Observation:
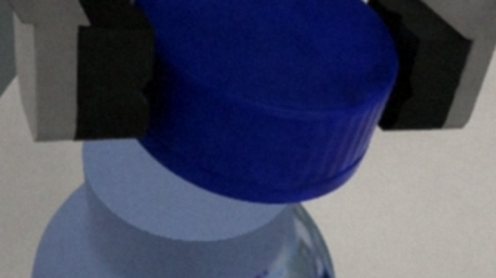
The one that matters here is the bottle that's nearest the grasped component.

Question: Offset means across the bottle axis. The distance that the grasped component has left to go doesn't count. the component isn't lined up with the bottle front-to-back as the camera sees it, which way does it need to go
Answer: forward, toward the camera
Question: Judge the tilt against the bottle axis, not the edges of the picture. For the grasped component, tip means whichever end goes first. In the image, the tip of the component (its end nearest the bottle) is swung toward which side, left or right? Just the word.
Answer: left
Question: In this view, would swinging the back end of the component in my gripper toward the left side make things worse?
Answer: No
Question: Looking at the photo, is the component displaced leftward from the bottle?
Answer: No
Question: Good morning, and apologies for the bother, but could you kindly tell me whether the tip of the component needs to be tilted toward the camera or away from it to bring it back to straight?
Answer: Away
